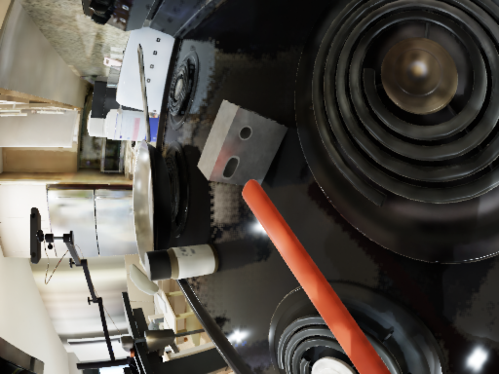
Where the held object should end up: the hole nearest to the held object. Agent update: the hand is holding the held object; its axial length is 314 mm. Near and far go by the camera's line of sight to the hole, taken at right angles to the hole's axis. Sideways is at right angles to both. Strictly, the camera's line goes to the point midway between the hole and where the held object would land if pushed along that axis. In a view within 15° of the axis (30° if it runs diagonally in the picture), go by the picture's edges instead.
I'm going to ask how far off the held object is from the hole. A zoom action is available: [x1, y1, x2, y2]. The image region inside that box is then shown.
[190, 130, 300, 240]
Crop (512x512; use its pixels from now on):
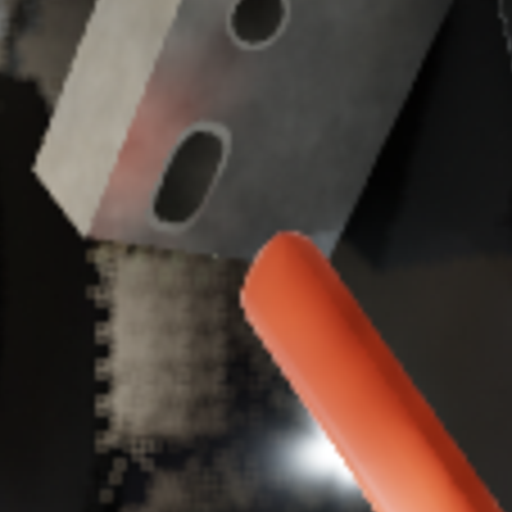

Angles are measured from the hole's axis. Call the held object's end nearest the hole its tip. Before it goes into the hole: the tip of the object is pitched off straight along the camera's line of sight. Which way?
Toward the lens

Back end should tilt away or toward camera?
toward

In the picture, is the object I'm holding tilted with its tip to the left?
No

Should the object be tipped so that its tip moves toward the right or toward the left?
Its tip should move toward the left.

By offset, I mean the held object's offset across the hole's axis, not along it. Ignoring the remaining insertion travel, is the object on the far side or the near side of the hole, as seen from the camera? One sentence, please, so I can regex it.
It is on the far side.

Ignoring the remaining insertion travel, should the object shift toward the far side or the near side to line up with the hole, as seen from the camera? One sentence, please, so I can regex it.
It should shift toward the near side.

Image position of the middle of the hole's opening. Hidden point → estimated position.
(188, 178)

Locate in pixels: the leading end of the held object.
(266, 258)

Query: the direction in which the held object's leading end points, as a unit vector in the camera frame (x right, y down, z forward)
[-0.42, -0.61, 0.67]

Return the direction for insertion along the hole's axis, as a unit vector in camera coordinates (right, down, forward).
[-0.50, -0.50, 0.70]

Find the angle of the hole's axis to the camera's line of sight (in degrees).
39°

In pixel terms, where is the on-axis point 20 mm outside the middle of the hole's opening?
(243, 233)

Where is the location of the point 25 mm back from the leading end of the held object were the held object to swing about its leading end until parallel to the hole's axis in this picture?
(348, 341)

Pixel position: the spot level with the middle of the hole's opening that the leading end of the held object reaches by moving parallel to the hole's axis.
(213, 206)
